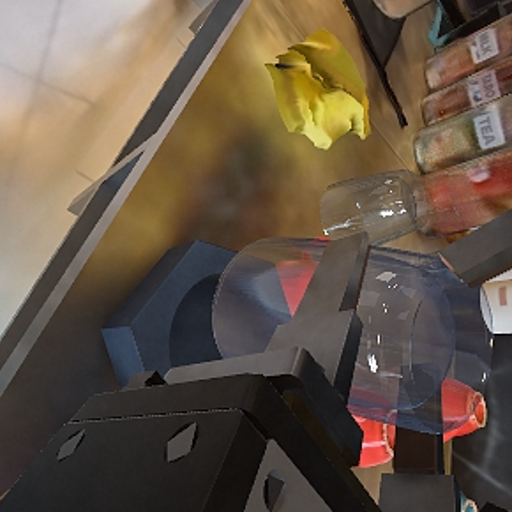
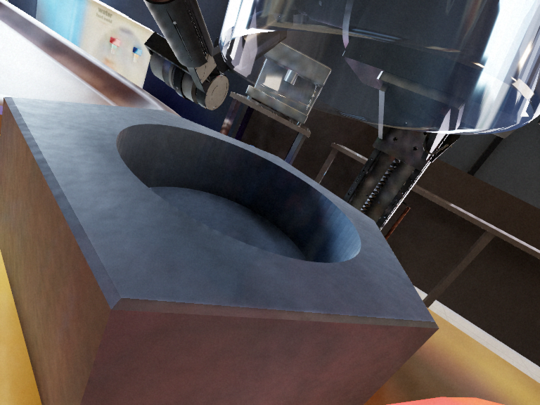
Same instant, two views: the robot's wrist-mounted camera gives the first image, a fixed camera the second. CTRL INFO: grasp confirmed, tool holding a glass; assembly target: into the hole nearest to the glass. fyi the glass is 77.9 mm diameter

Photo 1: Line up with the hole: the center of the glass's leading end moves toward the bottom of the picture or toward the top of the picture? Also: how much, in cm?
1.57 cm down
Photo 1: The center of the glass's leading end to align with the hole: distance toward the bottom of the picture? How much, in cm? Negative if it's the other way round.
1.57
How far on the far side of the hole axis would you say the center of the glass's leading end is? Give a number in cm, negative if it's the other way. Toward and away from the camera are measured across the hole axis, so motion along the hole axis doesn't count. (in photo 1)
0.40
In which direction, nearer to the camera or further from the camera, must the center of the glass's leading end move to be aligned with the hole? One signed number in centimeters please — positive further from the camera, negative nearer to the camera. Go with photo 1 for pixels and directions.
-0.40
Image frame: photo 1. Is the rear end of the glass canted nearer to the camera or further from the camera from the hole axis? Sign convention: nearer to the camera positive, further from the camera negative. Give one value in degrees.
8
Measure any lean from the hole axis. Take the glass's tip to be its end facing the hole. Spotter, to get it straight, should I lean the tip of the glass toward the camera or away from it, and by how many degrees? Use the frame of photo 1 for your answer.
Toward the camera, 8°
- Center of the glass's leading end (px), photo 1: (275, 308)
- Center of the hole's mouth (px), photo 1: (230, 339)
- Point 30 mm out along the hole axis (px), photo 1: (264, 338)
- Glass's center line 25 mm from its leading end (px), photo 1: (304, 314)
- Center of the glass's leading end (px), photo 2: (354, 98)
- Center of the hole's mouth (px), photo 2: (252, 179)
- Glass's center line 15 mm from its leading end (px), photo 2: (372, 41)
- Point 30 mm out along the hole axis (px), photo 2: (294, 91)
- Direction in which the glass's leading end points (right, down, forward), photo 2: [-0.26, 0.94, 0.23]
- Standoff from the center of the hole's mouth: 3.55 cm
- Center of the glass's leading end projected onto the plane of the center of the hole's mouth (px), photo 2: (295, 202)
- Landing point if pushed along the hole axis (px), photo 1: (235, 312)
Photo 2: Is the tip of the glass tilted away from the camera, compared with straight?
No
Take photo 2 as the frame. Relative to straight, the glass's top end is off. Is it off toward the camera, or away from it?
away
